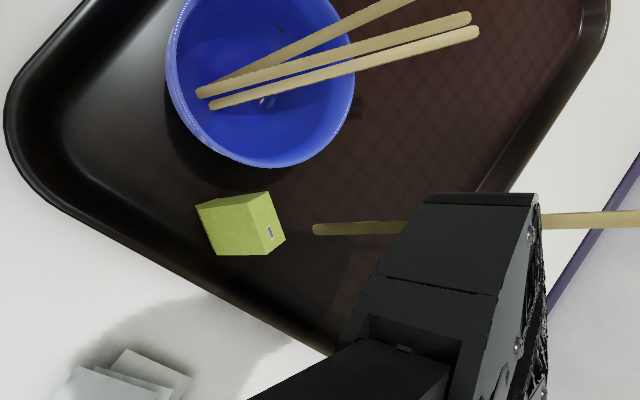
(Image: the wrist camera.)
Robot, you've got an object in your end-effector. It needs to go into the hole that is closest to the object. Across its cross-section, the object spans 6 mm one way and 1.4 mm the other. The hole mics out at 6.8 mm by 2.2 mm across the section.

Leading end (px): [312, 229]
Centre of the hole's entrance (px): [270, 232]
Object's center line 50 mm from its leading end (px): [413, 226]
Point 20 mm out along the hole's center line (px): [298, 230]
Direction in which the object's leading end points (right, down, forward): [-0.86, 0.07, 0.50]
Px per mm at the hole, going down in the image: 1.9
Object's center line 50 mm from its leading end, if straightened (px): [408, 224]
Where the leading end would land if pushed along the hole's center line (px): [272, 232]

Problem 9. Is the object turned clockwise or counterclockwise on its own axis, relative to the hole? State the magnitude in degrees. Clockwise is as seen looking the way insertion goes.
Hard to tell from this view: probably between 18.0° clockwise and 12.0° counterclockwise. I'd look again from closer, or from another side.

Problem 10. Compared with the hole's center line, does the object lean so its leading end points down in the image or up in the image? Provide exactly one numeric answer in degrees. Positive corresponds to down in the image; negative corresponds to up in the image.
-1.2

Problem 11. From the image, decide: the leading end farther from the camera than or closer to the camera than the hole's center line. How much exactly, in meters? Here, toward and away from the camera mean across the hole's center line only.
Farther, 0.0018 m

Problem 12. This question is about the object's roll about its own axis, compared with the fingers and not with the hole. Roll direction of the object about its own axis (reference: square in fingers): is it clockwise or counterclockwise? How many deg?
Unclear from this view: probably between 27.0° clockwise and 3.0° counterclockwise. I'd look again from closer, or from another side.

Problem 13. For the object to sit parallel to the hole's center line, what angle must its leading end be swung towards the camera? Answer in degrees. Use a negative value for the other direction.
-6.4

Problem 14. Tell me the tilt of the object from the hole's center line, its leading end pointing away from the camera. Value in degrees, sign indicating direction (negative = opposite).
-6.4
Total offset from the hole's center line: 0.0018 m
